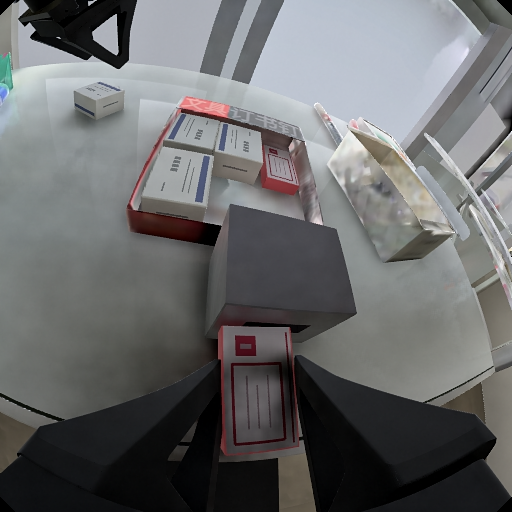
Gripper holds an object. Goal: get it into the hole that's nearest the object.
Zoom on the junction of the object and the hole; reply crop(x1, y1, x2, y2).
crop(140, 282, 370, 512)
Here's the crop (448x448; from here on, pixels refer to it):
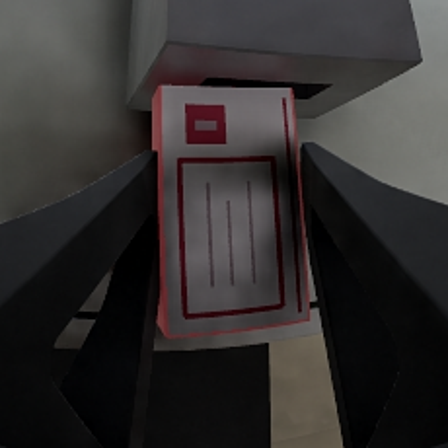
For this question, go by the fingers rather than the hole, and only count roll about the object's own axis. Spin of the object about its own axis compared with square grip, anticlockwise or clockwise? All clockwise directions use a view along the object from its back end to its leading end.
Clockwise
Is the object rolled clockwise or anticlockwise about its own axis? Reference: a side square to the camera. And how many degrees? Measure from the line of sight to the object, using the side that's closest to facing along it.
Clockwise, 15°
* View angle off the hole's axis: 74°
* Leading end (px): [221, 93]
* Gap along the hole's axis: 1.5 mm
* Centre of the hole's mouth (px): [263, 89]
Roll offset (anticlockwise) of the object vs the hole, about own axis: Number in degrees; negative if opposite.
+4
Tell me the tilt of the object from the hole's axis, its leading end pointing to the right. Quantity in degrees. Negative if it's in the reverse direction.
-1
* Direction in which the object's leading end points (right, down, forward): [-0.05, -0.86, 0.51]
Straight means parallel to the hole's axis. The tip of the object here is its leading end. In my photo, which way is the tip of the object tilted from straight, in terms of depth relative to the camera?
Toward the camera
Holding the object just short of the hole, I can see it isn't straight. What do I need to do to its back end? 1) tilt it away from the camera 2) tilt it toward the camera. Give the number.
2
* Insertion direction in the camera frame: [-0.03, -0.84, 0.55]
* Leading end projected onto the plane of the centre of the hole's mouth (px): [221, 87]
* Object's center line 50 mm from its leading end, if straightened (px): [227, 315]
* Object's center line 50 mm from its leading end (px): [232, 313]
